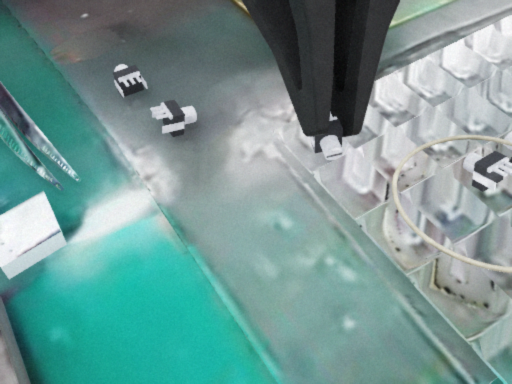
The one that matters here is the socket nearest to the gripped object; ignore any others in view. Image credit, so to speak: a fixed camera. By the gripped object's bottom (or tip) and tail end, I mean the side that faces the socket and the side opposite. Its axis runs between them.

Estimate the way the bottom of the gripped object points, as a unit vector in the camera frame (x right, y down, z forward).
[0.08, 0.57, 0.82]
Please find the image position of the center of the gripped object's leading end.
(326, 145)
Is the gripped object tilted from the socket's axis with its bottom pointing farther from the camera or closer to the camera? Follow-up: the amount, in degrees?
6 deg farther
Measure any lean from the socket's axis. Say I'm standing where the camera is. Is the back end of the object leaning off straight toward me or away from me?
Toward
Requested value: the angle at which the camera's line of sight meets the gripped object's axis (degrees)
40
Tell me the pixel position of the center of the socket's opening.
(313, 140)
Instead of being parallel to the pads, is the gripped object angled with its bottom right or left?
right
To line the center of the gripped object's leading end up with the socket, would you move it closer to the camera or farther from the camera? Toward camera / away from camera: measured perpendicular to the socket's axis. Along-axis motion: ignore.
farther
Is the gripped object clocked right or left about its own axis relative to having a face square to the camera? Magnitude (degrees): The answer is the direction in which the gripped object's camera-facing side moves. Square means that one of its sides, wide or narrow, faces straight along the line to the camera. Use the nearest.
19 deg right
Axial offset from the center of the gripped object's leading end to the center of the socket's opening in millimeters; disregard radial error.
2 mm
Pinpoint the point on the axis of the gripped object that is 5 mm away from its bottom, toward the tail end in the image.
(326, 136)
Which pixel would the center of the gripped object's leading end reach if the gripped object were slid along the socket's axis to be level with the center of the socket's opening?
(326, 148)
